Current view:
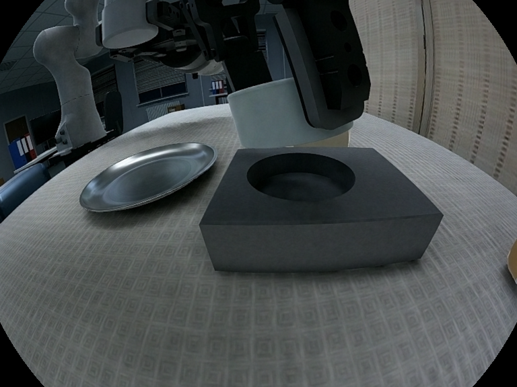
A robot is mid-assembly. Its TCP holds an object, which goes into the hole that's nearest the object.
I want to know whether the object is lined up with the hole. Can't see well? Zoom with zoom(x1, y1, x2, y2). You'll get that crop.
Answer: zoom(200, 30, 390, 220)
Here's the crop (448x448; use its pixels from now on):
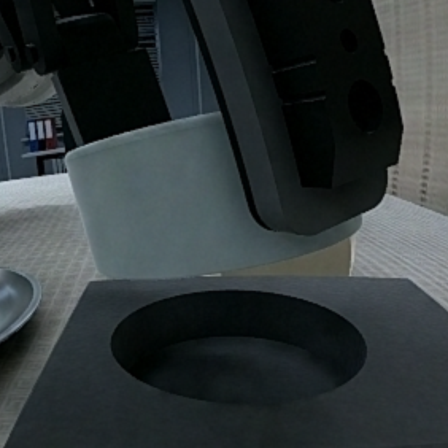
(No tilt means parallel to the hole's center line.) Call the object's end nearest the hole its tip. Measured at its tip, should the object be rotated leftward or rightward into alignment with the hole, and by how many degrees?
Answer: Leftward, 10°
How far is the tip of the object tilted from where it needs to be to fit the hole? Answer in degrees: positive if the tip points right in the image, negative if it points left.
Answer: +10°
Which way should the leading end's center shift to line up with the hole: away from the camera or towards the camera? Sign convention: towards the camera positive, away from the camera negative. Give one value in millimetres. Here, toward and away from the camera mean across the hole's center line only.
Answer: 0
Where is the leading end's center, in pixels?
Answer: x=226, y=234
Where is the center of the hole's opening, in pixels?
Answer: x=239, y=333
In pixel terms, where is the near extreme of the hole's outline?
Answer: x=238, y=404
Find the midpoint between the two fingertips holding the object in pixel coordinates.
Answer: x=211, y=187
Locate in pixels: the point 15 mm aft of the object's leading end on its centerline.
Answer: x=210, y=157
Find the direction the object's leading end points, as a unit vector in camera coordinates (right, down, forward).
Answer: [0.24, 0.85, 0.47]
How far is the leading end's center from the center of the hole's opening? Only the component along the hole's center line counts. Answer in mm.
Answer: 21 mm
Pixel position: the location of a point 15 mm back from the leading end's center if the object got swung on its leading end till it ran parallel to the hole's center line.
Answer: x=225, y=156
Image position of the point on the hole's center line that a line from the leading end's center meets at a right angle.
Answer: x=240, y=234
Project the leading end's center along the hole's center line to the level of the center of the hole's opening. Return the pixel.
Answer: x=226, y=332
